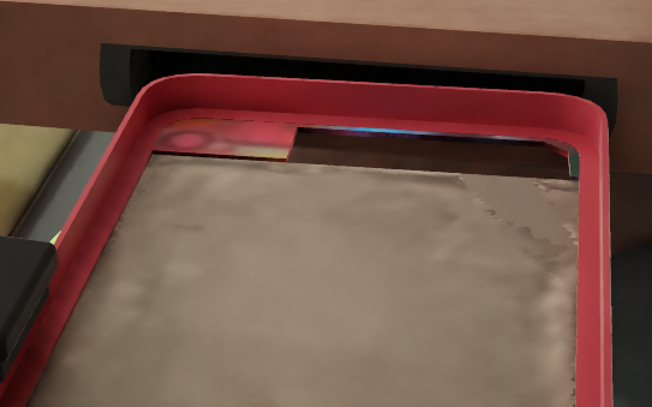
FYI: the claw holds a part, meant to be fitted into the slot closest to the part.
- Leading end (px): x=373, y=102
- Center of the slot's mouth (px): x=351, y=91
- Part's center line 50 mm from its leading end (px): x=335, y=247
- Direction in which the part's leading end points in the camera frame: [0.19, -0.40, 0.90]
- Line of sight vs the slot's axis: 23.3 degrees
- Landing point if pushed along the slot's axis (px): x=381, y=78
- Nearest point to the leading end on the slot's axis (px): x=342, y=116
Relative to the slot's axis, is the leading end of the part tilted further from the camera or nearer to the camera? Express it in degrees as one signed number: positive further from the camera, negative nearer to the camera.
-0.4
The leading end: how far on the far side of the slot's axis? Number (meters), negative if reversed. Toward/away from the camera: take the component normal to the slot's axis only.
-0.004
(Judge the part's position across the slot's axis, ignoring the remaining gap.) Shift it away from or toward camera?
Away
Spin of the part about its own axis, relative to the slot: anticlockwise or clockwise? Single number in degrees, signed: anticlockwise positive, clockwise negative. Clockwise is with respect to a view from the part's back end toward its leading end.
0.6
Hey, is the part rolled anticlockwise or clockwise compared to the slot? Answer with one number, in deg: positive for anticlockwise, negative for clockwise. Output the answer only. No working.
0.6
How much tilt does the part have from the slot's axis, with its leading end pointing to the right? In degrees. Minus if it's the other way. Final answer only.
-1.2
